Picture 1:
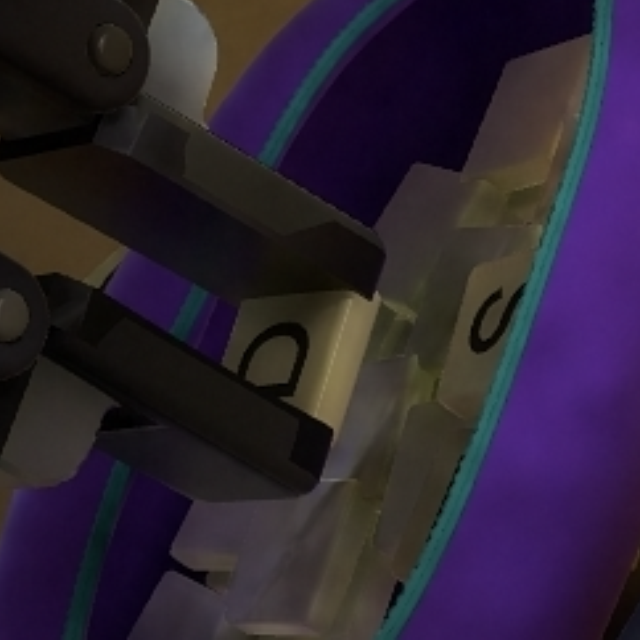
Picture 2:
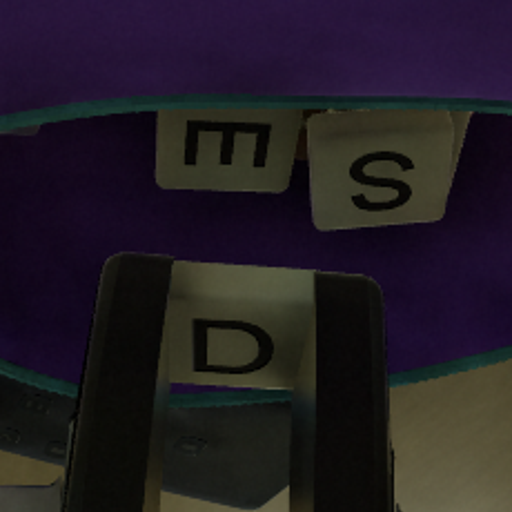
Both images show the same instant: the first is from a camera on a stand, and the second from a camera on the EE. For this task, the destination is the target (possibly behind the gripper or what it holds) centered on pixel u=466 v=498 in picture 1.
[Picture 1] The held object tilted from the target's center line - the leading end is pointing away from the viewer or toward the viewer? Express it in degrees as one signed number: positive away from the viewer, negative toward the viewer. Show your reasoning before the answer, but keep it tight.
Leading end at (304, 377)
10 mm back along its center line: (236, 338)
If it were straight, that would be at (236, 331)
The difference has a component of 3.1 px toward the viewer
At about 4.64 px/mm, that's 3.1 / 4.64 = 0.7 mm
Its rear end leans asin(0.7 / 10) = 4° that way, so its leading end points away from the viewer
So: 4
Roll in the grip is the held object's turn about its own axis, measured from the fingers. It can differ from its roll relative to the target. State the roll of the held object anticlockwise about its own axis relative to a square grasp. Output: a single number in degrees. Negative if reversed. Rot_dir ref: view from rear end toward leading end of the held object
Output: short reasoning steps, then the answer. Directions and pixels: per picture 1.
Across its leading end, its midline runs from (278, 459) to (329, 298)
Square in the fingers, that would run from (277, 459) to (330, 298)
So it's rolled about 1° anticlockwise
So: 1
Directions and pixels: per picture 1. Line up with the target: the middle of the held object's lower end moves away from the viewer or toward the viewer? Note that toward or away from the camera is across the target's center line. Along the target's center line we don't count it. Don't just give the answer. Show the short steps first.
Picture 1: leading end at (304, 377), target at (466, 498)
Picture 2: leading end at (236, 312), target at (227, 144)
Let g be the gap along the axis, d the offset away from picture 1's camera, and s the offset downward in picture 1
s ≈ -0.9 mm
In picture 1 it looks 21.5 mm out along the axis: 0.83 g + 0.55 d = 21.5
In picture 2 it looks 19.1 mm out along the axis: 0.67 g - 0.65 d - 0.35 s = 19.1
Solving: g = 26.8 mm, d = -1.3 mm
So: away
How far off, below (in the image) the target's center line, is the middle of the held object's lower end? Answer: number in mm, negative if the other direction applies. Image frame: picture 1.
-0.9
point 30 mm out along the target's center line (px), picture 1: (271, 366)
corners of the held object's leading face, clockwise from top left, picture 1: (274, 304), (387, 291), (335, 455), (222, 462)
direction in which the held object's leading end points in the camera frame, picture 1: [0.66, 0.46, 0.60]
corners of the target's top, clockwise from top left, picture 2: (157, 85), (308, 92), (288, 196), (154, 191)
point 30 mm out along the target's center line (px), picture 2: (235, 329)
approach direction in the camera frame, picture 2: [-0.05, -0.81, 0.59]
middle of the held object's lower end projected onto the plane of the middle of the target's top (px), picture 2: (229, 152)
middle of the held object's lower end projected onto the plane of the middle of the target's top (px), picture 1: (476, 495)
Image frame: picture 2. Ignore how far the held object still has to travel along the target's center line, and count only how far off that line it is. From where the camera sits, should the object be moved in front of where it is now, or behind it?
in front
